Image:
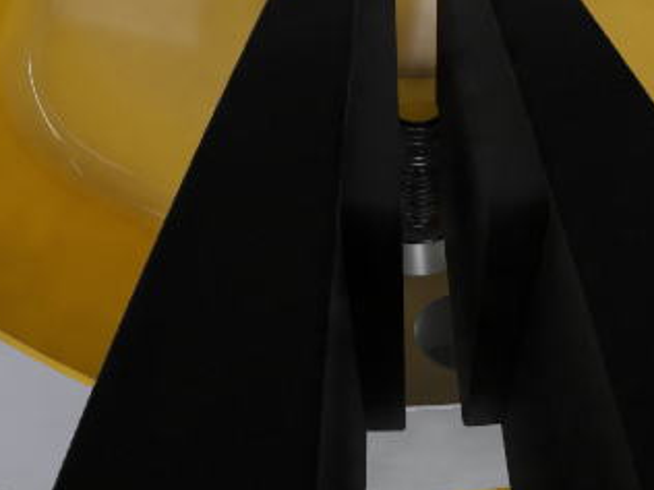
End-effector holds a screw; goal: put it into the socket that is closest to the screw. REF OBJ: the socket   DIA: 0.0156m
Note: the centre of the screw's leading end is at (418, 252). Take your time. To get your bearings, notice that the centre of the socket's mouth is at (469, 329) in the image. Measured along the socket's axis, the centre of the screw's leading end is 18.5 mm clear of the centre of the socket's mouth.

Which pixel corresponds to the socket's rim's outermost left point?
(414, 326)

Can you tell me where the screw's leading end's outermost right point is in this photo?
(457, 253)

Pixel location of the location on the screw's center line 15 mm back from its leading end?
(417, 154)

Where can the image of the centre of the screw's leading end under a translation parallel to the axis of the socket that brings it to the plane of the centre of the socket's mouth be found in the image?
(414, 342)

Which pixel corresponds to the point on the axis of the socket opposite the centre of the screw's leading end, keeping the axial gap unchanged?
(479, 239)

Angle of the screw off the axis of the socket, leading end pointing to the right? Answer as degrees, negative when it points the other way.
1

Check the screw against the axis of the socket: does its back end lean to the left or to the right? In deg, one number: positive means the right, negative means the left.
-1

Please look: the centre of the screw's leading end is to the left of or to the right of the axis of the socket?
Left

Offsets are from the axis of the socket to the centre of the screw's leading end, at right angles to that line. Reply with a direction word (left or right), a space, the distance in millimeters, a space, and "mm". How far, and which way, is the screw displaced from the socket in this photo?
left 7 mm
